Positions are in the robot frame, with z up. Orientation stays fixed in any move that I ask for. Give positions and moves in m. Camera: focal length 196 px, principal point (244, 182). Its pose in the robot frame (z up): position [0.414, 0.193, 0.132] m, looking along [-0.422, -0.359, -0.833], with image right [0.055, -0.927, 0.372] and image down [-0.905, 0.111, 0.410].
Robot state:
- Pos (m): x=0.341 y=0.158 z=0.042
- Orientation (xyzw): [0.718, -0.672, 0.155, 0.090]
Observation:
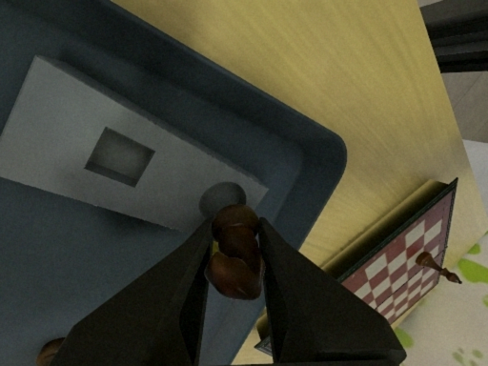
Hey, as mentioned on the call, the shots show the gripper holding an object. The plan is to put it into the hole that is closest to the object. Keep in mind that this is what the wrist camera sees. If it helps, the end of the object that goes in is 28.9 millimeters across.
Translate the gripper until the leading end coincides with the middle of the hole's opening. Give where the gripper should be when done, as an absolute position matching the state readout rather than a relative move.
x=0.348 y=0.162 z=0.032
